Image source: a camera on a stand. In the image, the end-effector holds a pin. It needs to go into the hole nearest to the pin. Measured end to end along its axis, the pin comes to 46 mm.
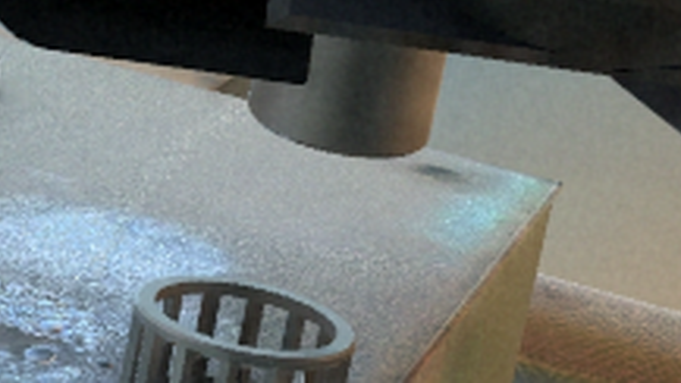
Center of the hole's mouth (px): (245, 315)
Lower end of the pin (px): (337, 125)
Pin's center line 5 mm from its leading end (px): (346, 82)
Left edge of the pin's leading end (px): (247, 106)
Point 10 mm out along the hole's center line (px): (262, 229)
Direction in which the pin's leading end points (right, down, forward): [-0.16, 0.95, 0.28]
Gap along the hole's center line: 23 mm
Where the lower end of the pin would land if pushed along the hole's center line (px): (296, 324)
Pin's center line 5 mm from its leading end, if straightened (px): (346, 81)
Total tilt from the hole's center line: 3°
